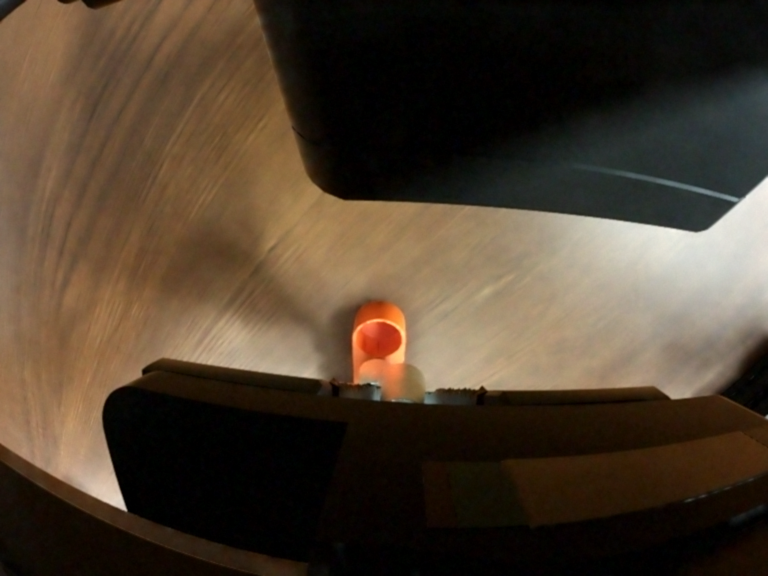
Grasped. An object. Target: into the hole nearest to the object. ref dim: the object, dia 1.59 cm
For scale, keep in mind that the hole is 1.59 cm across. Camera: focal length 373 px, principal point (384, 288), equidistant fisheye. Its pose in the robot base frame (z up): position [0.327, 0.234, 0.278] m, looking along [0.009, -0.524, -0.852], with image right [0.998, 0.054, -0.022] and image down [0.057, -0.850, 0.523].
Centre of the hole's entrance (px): (378, 339)
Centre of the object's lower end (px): (401, 382)
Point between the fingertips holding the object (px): (401, 413)
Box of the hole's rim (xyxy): [356, 321, 401, 356]
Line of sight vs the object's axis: 32°
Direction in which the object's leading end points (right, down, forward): [0.05, -0.30, 0.95]
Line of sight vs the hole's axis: 40°
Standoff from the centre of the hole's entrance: 12.9 mm
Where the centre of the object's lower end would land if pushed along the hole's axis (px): (401, 357)

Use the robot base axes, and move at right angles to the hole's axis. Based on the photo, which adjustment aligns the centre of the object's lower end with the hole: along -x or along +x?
-x

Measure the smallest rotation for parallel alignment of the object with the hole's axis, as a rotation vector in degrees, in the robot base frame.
[14, 2, 0]

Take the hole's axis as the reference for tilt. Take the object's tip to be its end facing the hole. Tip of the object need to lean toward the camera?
Yes

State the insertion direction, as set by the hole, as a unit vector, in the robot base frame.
[0.00, 0.00, -1.00]

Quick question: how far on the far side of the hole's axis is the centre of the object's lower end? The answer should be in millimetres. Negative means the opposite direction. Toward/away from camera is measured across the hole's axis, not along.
8.1

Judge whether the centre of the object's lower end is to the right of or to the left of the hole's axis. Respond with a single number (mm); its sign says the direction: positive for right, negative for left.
8.0

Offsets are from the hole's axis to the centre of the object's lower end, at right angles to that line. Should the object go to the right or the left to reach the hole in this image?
The left

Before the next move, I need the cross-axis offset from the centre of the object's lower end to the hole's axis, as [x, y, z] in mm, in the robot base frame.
[-8.5, 7.6, 0.0]
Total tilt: 14°
